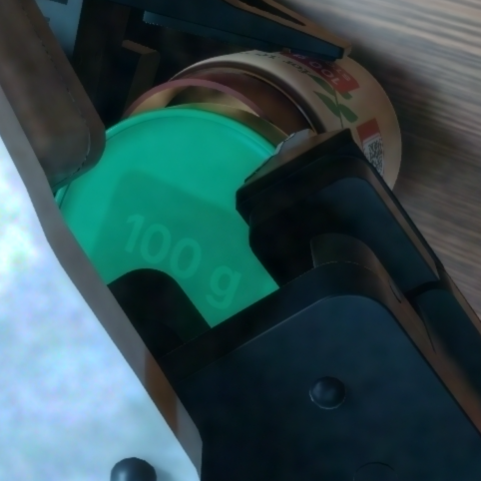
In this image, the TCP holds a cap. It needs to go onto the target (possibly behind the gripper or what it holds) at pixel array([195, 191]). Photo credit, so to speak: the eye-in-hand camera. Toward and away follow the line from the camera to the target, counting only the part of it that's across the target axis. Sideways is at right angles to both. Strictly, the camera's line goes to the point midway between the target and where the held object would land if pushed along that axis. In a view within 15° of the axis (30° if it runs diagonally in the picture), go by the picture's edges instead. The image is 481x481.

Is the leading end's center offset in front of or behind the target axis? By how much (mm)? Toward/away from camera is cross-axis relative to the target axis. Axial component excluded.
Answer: in front, 1.7 mm

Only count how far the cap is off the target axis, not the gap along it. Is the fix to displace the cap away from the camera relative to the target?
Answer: Yes

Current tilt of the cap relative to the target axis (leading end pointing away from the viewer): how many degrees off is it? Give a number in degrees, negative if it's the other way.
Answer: 15

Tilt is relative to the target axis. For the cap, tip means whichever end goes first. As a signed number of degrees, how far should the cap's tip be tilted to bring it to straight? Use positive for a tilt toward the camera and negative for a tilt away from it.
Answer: +15°

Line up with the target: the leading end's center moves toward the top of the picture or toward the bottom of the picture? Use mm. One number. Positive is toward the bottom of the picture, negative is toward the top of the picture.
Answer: -11.5

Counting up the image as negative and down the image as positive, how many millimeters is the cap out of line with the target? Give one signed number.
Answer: +11.5 mm

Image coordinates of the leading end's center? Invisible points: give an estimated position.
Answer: (203, 240)

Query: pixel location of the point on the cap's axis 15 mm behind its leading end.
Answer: (185, 252)

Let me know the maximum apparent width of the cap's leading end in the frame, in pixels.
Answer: 283 px

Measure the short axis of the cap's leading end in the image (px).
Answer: 260 px

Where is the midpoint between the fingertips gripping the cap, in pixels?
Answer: (195, 230)

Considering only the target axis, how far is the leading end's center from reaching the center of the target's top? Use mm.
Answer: 10.0 mm

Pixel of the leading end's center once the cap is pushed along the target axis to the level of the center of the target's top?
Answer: (221, 229)

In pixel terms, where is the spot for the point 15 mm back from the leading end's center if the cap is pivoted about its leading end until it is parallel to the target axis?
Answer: (172, 259)
